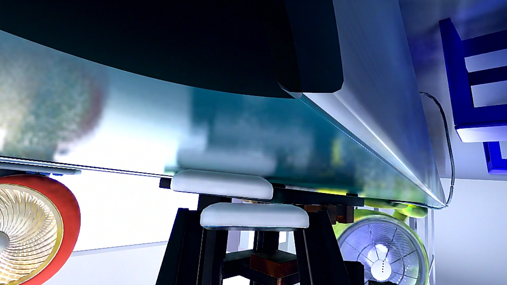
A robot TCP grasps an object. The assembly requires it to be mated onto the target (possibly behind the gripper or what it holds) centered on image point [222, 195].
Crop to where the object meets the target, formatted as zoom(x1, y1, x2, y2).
zoom(130, 15, 400, 285)
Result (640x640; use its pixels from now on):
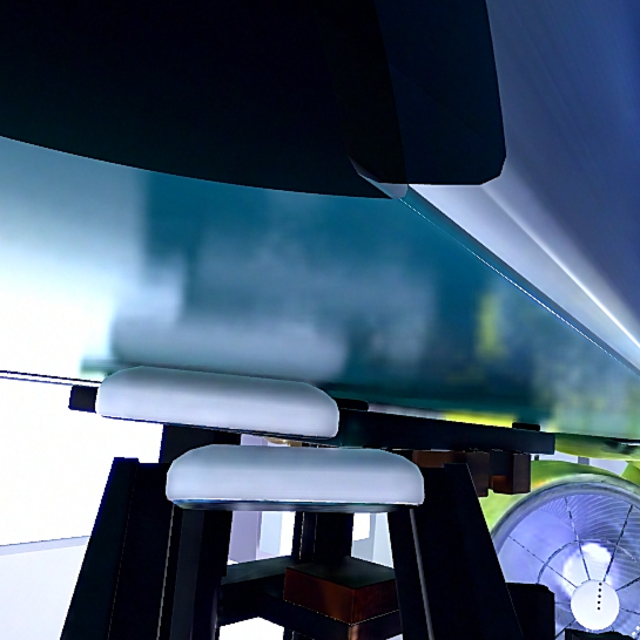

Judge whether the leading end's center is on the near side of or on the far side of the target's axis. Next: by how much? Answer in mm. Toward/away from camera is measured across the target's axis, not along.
Can't tell exactly from this view: probably between 7.0 mm to the near side and 9.0 mm to the far side. I'd look again from closer, or from another side.

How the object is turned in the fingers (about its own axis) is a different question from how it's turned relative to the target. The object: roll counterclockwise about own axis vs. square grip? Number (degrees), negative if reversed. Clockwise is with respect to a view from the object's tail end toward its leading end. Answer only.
-1.6

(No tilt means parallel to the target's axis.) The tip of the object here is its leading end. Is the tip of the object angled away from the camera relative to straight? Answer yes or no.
yes

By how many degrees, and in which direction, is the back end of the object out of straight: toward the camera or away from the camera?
10.9°, toward the camera

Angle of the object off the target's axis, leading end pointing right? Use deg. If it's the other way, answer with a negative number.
-3.9

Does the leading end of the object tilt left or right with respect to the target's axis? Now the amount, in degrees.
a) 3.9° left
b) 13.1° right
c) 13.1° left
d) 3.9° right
a

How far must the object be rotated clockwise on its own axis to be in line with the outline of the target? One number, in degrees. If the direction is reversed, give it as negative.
-1.4

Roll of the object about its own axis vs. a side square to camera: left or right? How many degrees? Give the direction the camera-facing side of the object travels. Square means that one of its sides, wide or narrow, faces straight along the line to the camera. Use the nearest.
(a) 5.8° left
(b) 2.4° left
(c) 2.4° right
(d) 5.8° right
d
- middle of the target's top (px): [219, 427]
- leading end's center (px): [291, 453]
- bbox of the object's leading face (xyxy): [186, 439, 410, 464]
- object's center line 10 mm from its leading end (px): [290, 504]
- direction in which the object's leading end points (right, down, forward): [0.02, -0.93, 0.36]
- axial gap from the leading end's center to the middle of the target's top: 3.8 mm
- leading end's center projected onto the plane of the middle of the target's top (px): [293, 434]
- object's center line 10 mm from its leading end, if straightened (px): [286, 504]
